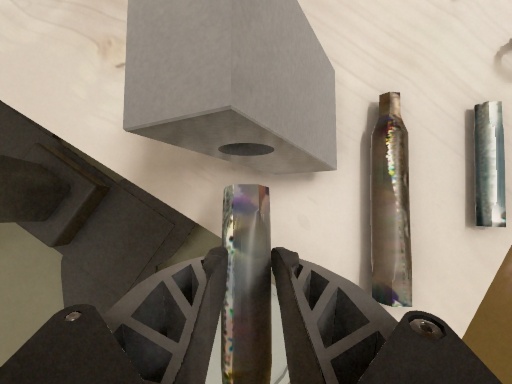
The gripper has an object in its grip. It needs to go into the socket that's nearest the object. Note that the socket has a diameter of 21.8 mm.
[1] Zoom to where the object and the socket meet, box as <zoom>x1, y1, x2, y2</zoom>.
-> <zoom>110, 60, 380, 330</zoom>
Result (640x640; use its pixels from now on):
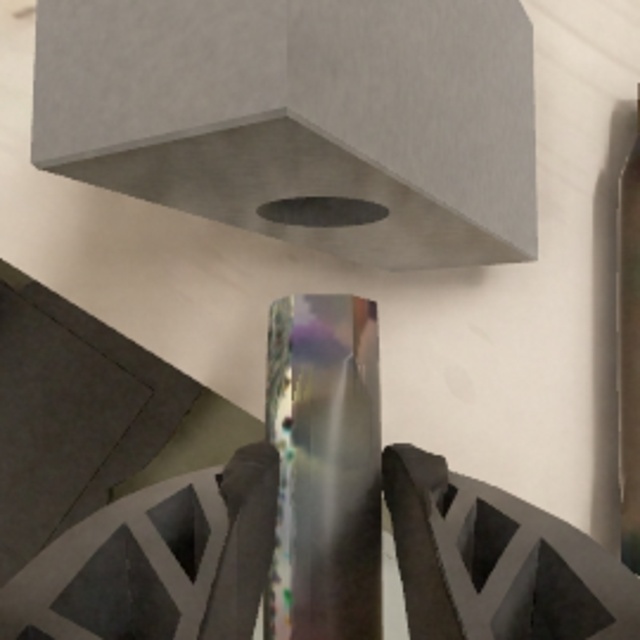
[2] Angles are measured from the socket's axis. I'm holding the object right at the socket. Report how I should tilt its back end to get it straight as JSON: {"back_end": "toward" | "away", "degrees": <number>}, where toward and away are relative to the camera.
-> {"back_end": "away", "degrees": 2.7}
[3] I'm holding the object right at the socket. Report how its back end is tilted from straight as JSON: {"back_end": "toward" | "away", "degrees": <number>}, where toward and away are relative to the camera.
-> {"back_end": "toward", "degrees": 2.7}
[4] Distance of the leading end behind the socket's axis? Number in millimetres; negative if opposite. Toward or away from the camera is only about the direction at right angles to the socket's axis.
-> 6
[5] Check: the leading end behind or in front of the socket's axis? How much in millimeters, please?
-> Behind, 6 mm
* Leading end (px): [323, 301]
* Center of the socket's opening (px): [323, 213]
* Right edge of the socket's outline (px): [390, 214]
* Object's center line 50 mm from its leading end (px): [323, 611]
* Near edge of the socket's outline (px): [323, 196]
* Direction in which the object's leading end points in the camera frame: [-0.01, -0.99, 0.13]
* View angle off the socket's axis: 77.0°
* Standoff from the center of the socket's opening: 14 mm
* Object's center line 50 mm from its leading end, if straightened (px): [322, 606]
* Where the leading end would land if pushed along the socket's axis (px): [323, 220]
